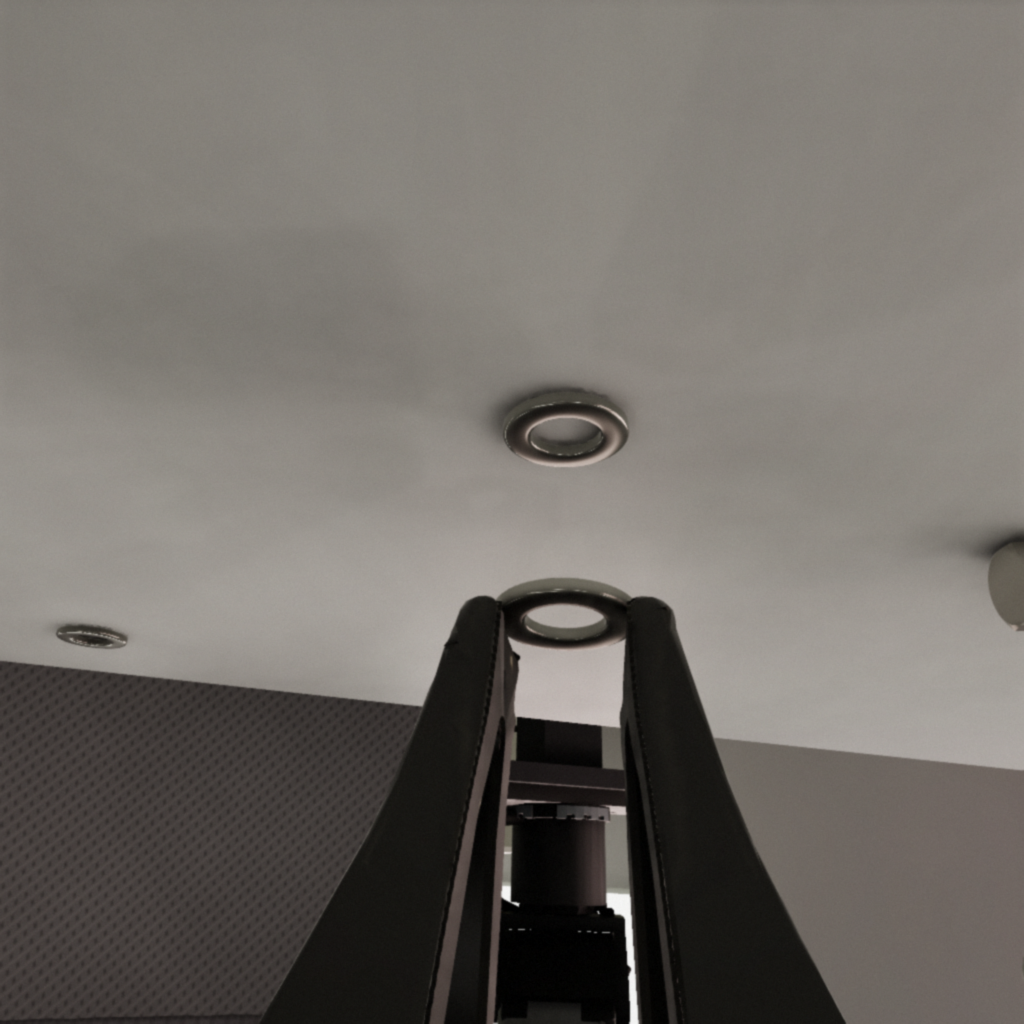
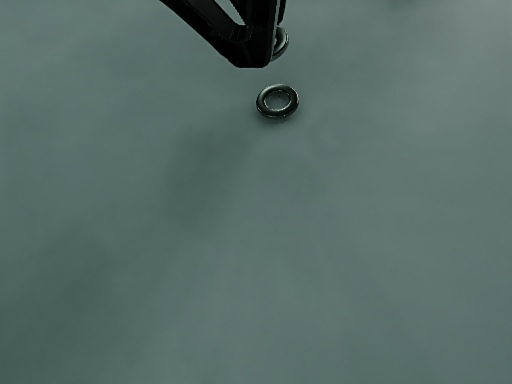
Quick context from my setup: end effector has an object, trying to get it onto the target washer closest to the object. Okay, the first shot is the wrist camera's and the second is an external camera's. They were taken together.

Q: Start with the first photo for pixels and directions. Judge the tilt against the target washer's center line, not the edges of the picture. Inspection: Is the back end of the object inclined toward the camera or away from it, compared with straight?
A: The back end is inclined 7° toward the camera.

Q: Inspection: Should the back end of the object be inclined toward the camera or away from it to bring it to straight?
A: The back end should be inclined 7° away from the camera.

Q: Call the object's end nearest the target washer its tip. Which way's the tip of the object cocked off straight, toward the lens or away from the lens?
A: Away

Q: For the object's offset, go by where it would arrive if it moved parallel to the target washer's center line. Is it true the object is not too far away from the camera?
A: Yes
